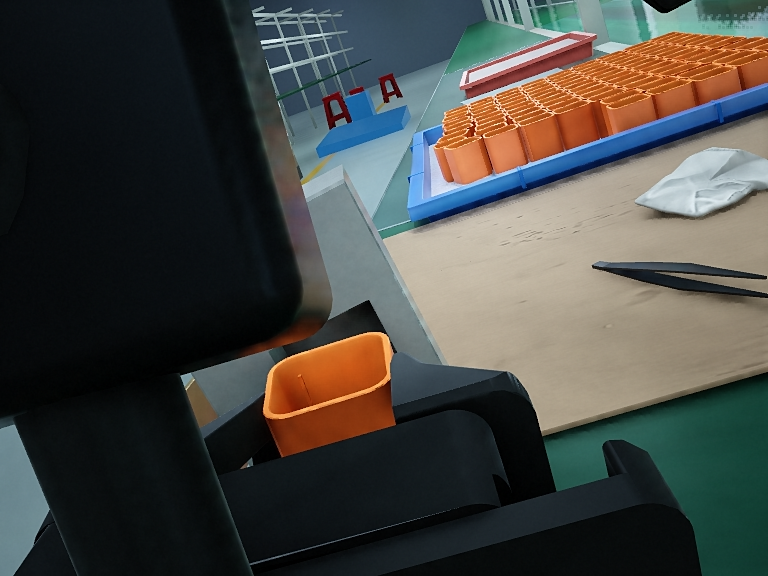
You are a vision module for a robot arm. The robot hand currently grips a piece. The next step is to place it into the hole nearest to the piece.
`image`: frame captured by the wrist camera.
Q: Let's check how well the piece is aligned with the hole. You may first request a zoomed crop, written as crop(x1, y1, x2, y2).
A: crop(170, 240, 470, 540)
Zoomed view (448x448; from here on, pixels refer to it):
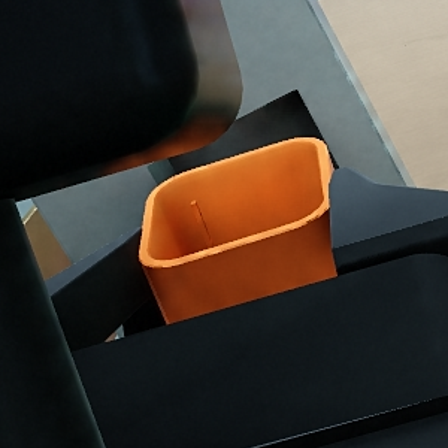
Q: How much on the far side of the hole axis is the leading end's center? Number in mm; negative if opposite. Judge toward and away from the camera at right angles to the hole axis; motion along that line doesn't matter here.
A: -2.1
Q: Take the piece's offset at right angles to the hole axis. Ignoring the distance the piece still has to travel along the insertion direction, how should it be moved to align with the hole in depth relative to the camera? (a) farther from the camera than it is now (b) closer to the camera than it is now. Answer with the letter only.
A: a
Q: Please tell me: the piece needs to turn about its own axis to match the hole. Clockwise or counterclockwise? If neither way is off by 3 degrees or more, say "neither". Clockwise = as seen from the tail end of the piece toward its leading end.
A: counterclockwise
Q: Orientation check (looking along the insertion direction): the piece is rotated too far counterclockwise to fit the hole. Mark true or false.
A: False
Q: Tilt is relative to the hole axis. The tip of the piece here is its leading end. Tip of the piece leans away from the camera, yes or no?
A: No
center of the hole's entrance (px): (265, 204)
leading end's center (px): (266, 239)
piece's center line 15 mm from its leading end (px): (268, 282)
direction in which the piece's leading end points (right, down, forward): [-0.06, -0.34, 0.94]
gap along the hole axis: 22.1 mm
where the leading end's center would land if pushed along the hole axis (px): (264, 194)
